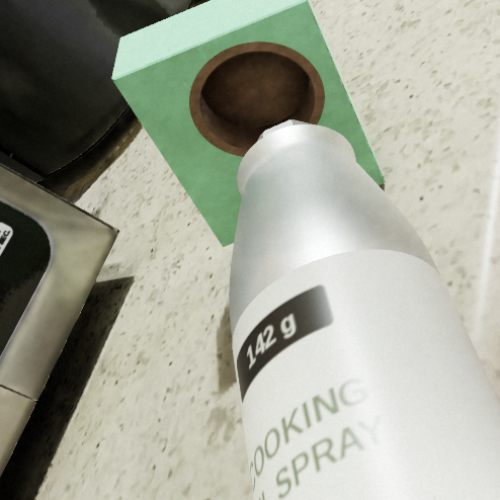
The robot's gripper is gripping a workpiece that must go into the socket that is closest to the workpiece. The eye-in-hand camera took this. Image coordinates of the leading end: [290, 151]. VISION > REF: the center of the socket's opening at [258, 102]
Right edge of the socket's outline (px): [314, 93]
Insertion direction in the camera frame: [-0.18, -0.53, 0.83]
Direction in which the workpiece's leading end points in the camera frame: [-0.25, -0.58, 0.77]
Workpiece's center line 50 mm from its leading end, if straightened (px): [312, 265]
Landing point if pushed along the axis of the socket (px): [280, 96]
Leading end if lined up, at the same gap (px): [266, 158]
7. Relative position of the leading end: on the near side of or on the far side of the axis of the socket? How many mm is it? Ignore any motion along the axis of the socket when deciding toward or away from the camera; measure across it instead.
Near side, 0.9 mm
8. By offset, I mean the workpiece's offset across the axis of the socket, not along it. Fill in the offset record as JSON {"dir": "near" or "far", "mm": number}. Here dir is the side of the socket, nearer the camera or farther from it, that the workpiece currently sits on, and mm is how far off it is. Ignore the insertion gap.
{"dir": "near", "mm": 0.9}
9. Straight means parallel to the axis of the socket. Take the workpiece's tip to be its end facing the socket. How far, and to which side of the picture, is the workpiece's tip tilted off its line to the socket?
4° to the left
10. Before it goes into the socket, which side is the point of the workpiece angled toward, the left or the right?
It's angled toward the left.
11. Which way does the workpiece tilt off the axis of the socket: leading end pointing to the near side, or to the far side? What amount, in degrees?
Near side, 5°
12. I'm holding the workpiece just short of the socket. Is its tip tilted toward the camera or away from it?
Toward the camera.
